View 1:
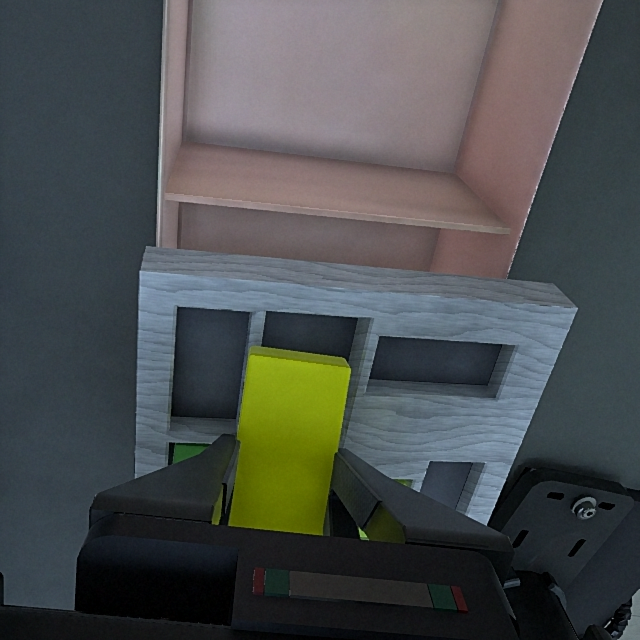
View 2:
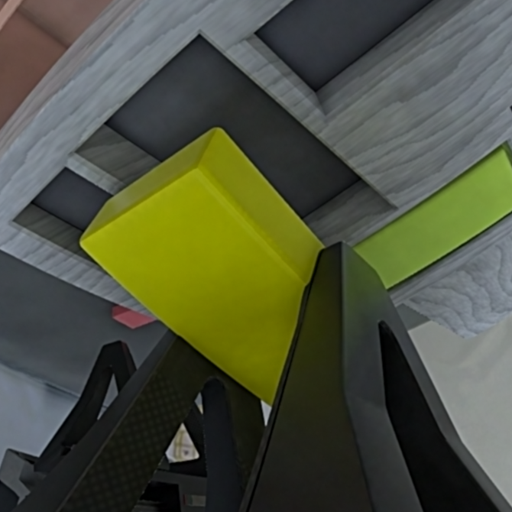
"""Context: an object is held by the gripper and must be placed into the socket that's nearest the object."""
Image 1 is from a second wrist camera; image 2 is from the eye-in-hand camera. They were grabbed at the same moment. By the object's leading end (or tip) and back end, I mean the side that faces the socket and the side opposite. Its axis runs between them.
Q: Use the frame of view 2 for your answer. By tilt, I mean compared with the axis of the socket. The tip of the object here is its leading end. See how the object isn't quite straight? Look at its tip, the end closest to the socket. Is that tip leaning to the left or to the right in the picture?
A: Right
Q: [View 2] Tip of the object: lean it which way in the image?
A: Left
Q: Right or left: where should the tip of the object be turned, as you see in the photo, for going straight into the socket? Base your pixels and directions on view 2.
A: left
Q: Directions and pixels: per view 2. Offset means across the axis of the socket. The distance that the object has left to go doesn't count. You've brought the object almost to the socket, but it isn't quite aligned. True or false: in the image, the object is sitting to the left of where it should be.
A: True
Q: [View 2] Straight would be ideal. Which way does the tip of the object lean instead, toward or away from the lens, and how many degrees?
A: Away from the lens, 14.9°
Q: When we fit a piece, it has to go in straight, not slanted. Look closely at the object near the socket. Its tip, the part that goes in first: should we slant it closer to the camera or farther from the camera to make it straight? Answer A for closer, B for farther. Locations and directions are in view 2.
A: A
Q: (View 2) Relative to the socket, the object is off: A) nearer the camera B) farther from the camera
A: B
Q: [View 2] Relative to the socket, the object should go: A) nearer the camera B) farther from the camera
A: A
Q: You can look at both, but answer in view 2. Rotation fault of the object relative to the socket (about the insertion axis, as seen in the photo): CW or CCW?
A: CW
